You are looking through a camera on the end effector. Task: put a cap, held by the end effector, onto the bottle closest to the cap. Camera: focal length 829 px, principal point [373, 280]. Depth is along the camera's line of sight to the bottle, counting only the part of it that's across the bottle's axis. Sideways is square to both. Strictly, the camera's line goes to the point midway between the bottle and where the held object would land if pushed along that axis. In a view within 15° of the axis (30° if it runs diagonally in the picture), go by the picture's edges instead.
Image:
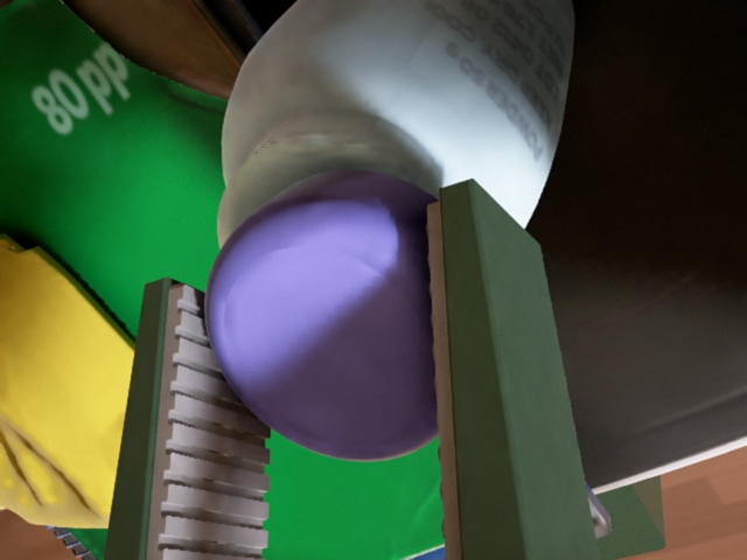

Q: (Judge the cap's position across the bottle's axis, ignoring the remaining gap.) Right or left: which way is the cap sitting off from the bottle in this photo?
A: right

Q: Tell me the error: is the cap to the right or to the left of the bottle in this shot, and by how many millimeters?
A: To the right, 9.5 millimeters

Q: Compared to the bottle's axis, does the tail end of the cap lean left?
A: yes

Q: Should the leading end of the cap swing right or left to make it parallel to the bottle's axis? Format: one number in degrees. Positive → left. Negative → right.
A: 8.5

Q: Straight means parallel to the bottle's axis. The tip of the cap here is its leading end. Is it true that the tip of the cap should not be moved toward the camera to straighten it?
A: No

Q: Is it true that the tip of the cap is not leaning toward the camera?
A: Yes

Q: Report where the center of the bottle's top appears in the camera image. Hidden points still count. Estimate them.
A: [324, 249]

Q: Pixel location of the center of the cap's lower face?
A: [366, 298]

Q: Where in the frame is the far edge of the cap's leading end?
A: [315, 389]

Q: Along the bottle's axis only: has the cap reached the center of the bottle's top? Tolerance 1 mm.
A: no

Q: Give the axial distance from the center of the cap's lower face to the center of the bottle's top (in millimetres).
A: 7.3 mm

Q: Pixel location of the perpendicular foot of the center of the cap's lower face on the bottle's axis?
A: [311, 271]

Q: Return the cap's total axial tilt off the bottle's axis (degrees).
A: 8.9°
